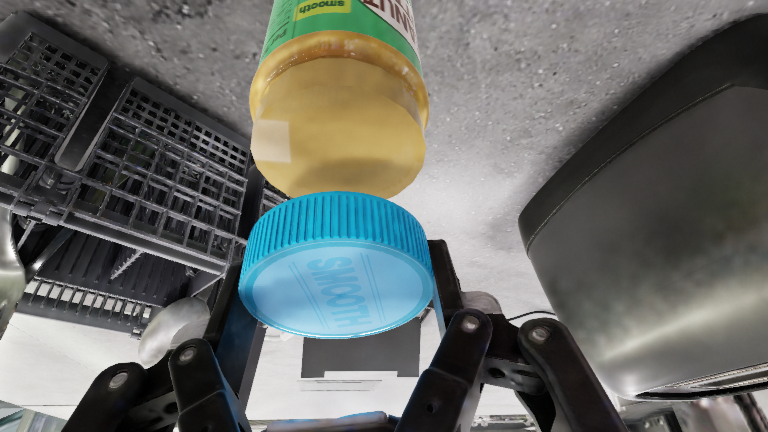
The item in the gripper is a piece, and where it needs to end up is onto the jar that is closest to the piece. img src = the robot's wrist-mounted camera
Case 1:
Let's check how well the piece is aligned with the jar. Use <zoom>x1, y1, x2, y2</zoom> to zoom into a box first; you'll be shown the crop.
<zoom>130, 0, 490, 360</zoom>
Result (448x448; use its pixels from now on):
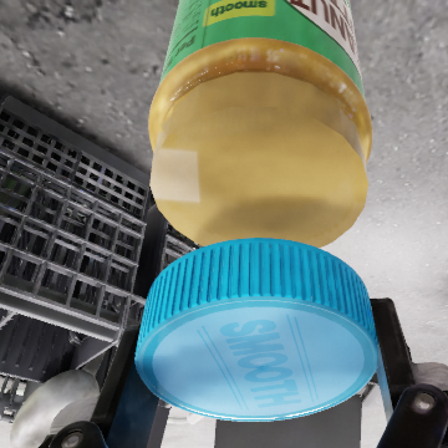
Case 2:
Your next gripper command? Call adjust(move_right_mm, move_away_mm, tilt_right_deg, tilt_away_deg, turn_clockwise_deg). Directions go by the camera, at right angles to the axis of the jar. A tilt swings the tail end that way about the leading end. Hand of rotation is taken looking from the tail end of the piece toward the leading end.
adjust(-1.0, -28.0, -1, 7, 0)
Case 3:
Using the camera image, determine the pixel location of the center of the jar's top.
(261,196)
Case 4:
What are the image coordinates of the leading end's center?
(261,315)
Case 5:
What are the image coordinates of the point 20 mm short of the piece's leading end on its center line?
(260,369)
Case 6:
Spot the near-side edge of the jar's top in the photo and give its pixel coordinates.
(264,105)
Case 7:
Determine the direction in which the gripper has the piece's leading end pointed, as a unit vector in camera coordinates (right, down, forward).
[-0.07, -0.75, 0.66]
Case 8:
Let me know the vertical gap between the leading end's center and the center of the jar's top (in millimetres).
26.2 mm
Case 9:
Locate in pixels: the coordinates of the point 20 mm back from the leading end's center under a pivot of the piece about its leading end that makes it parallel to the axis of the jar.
(259,373)
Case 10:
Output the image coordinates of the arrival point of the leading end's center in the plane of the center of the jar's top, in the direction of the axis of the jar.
(262,251)
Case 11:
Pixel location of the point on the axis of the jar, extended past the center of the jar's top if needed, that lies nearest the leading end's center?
(259,265)
